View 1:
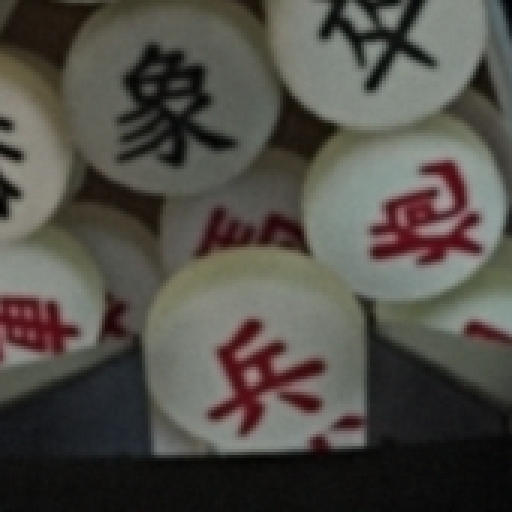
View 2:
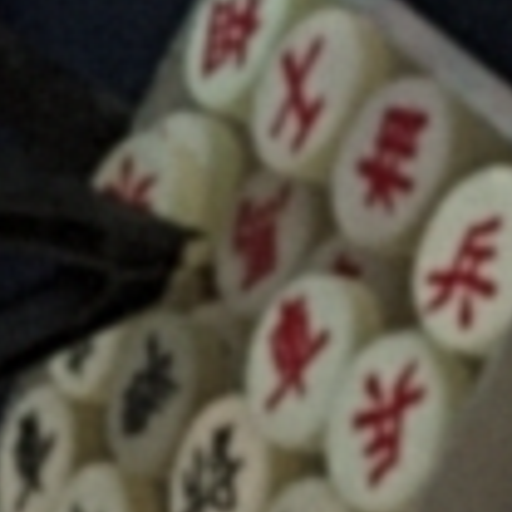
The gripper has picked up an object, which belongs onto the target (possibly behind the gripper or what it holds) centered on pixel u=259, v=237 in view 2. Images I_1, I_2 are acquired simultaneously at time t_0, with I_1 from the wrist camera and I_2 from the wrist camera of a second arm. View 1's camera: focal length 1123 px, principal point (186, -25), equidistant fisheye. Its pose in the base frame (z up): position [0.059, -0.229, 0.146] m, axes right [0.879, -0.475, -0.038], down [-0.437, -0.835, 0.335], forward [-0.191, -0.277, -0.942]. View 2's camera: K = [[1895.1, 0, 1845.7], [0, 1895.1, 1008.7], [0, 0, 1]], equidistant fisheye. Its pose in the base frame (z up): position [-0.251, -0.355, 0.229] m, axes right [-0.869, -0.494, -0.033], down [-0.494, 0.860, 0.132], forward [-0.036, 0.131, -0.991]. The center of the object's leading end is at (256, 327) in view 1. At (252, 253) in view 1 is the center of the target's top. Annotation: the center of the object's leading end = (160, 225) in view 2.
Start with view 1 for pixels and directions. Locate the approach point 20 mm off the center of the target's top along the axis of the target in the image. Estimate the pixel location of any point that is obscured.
(254, 340)
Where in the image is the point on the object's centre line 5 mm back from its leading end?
(256, 352)
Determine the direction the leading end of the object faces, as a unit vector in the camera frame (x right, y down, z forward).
[0.05, -0.34, 0.94]
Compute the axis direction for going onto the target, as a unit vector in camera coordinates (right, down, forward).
[0.04, -0.33, 0.94]
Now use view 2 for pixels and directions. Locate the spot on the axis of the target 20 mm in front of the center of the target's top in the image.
(173, 215)
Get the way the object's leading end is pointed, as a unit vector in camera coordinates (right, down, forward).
[0.02, -0.14, 0.99]
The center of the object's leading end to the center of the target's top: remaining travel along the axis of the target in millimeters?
20.8 mm
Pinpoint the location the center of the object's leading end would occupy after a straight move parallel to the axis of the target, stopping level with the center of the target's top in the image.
(250, 248)
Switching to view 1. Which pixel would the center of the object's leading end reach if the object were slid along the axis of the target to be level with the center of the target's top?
(253, 236)
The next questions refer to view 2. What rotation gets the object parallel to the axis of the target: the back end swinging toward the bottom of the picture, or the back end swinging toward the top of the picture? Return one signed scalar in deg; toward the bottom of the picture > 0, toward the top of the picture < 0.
0
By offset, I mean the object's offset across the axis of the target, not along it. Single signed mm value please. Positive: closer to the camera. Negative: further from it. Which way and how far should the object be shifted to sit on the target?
1.8
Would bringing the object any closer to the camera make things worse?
No
